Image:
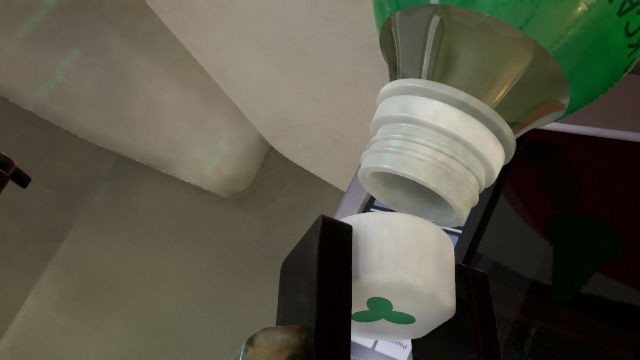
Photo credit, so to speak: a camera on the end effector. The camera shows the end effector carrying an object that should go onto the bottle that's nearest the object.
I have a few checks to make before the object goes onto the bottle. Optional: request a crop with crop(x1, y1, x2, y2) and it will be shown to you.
crop(280, 140, 500, 360)
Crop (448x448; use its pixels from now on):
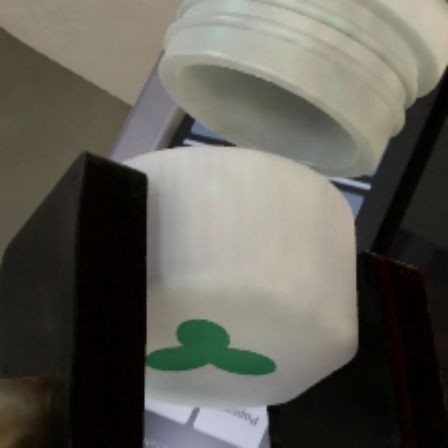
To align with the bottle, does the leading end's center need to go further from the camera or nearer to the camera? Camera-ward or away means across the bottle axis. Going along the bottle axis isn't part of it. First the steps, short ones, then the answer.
Leading end at (213,218), bottle at (264,119)
Gap along the axis ≈ 9.7 mm
Pushed straight on, it lands at (249,143)
Its miss has a component of 28.0 px further from the camera
Scale that way ≈ 2.98 px/mm
Offset = 28.0 / 2.98 = 9.4 mm
Final answer: Nearer
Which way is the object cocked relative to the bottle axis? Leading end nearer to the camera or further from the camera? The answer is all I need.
Further
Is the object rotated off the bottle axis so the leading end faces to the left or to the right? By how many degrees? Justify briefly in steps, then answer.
Leading end at (213,218)
10 mm back along its center line: (211,299)
If it were straight, that would be at (175,299)
The difference has a component of 32.6 px to the right
At about 9.43 px/mm, that's 32.6 / 9.43 = 3.5 mm
Its tail end leans asin(3.5 / 10) = 20° that way, so its leading end points to the left
Final answer: Left, 20°
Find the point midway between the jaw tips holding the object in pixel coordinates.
(214,260)
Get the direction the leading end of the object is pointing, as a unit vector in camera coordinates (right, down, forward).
[0.08, -0.80, 0.59]
